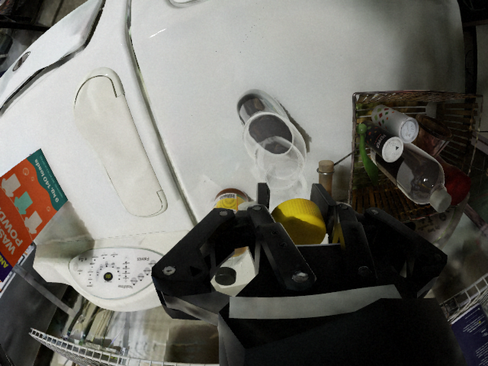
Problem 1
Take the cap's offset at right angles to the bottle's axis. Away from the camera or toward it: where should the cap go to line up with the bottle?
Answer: Toward it
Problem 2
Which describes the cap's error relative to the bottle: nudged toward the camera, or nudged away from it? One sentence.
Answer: It's nudged away from the camera.
